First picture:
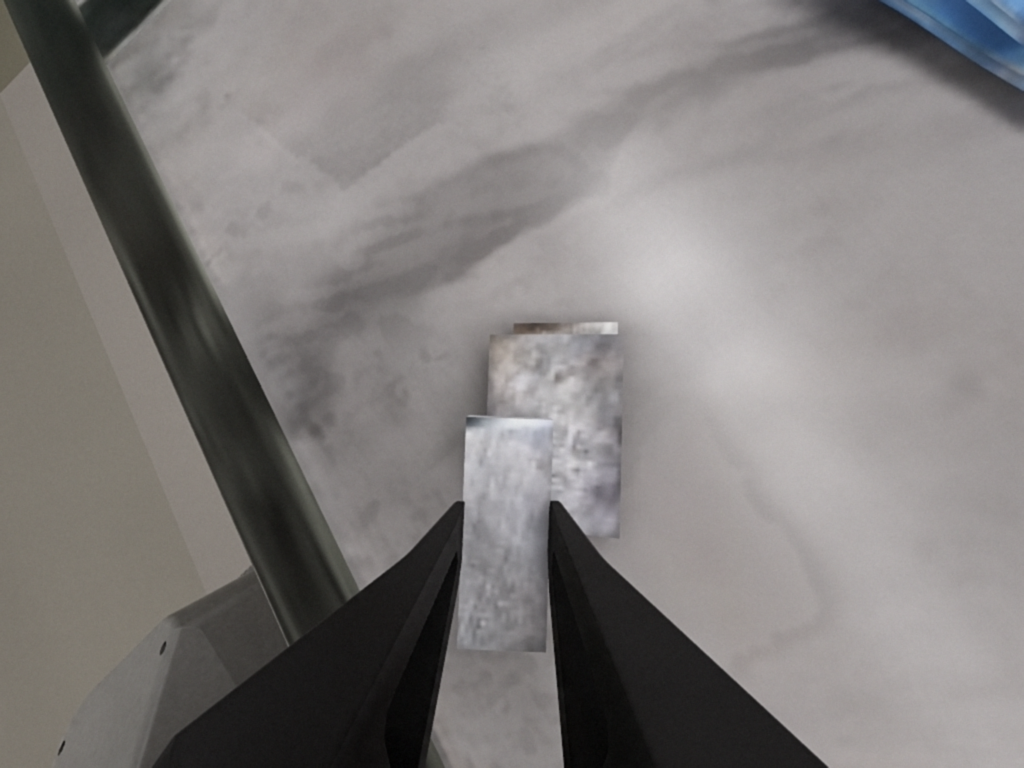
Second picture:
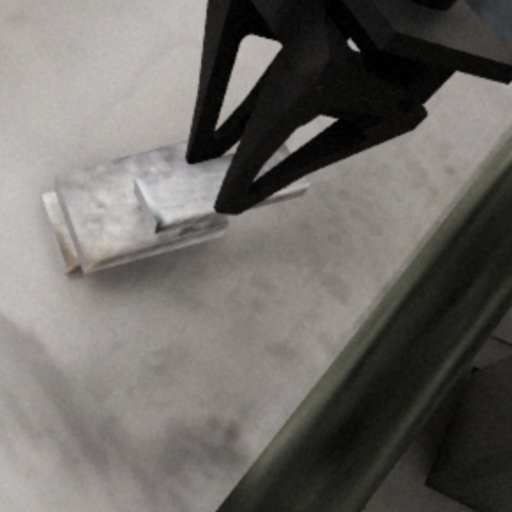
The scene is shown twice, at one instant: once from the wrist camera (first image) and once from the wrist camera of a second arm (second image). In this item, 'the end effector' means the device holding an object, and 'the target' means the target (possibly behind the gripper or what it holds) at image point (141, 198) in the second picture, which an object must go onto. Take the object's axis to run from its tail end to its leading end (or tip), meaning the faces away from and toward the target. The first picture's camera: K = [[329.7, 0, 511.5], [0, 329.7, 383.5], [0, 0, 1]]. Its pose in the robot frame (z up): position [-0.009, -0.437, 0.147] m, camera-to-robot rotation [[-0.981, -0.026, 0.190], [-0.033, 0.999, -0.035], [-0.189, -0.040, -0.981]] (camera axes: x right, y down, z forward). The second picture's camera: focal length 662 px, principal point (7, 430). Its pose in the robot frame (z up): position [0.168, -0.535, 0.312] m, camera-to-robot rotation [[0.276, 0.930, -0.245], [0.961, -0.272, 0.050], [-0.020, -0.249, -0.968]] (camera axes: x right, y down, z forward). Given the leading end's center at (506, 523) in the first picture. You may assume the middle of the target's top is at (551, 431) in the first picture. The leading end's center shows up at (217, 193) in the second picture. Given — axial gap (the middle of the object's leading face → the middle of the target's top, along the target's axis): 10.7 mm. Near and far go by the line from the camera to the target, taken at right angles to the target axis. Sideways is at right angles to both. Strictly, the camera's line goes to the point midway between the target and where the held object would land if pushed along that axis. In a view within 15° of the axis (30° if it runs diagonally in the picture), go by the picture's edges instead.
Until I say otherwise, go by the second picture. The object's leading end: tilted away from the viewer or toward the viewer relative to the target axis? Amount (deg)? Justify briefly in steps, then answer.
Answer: Leading end at (217, 193)
10 mm back along its center line: (222, 177)
If it were straight, that would be at (223, 180)
The difference has a component of 2.7 px away from the viewer
At about 1.88 px/mm, that's 2.7 / 1.88 = 1.4 mm
Its tail end leans asin(1.4 / 10) = 8° that way, so its leading end points toward the viewer
Final answer: toward, 8°

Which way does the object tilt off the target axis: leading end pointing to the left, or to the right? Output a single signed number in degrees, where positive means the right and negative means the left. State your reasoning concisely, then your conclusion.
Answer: Leading end at (217, 193)
10 mm back along its center line: (222, 177)
If it were straight, that would be at (223, 180)
The difference has a component of 2.4 px to the left
At about 2.2 px/mm, that's 2.4 / 2.2 = 1.1 mm
Its tail end leans asin(1.1 / 10) = 6° that way, so its leading end points to the right
Final answer: 6

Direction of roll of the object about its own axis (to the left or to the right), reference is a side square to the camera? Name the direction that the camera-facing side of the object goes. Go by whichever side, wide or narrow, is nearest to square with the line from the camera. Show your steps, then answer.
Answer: Across its leading end, its midline runs from (143, 212) to (290, 174)
Square to the camera, that would run from (141, 177) to (297, 210)
So it's rolled about 35° to the right
Final answer: right
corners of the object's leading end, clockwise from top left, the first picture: (469, 415), (550, 418), (543, 634), (460, 630)
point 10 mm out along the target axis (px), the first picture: (549, 434)
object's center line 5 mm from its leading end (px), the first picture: (505, 529)
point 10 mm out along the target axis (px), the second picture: (145, 186)
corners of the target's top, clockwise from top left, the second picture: (54, 174), (194, 137), (230, 223), (85, 262)
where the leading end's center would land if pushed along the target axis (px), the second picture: (211, 206)
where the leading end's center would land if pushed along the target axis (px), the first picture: (512, 512)
